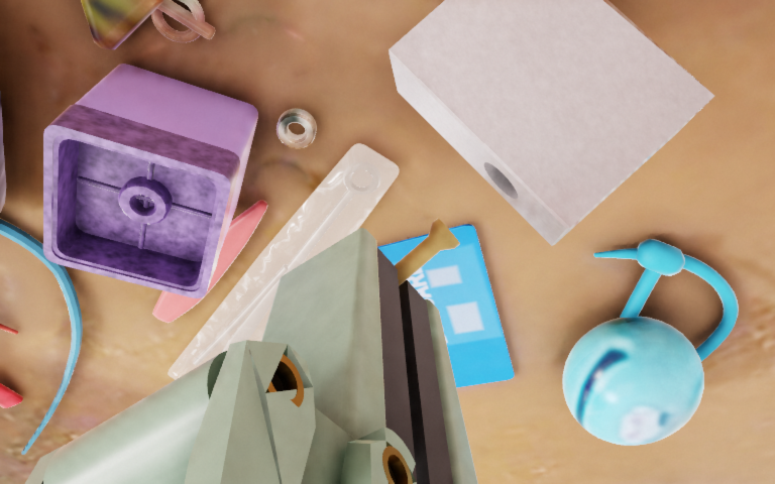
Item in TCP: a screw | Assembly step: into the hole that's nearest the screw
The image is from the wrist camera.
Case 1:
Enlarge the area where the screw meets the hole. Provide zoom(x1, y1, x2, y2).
zoom(350, 120, 540, 310)
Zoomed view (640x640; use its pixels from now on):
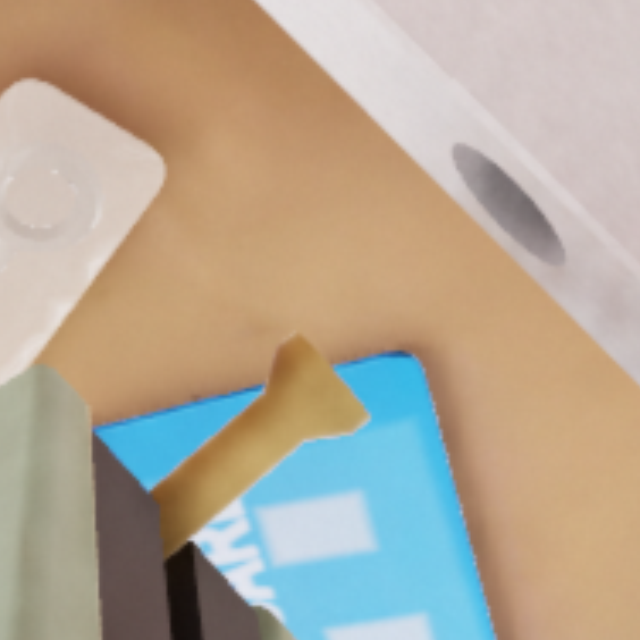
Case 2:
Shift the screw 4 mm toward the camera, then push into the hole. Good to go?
Not yet. Swing the screw's back end 3 degrees toward the camera, pivoting on its leading end. Then make that move, and guide it straight in.
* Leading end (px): [332, 374]
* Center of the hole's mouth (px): [507, 205]
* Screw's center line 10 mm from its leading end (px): [210, 480]
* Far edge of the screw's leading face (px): [329, 377]
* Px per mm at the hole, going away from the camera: 4.2
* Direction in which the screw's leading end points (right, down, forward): [0.76, -0.65, -0.02]
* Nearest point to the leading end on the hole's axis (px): [332, 363]
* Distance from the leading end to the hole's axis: 4 mm
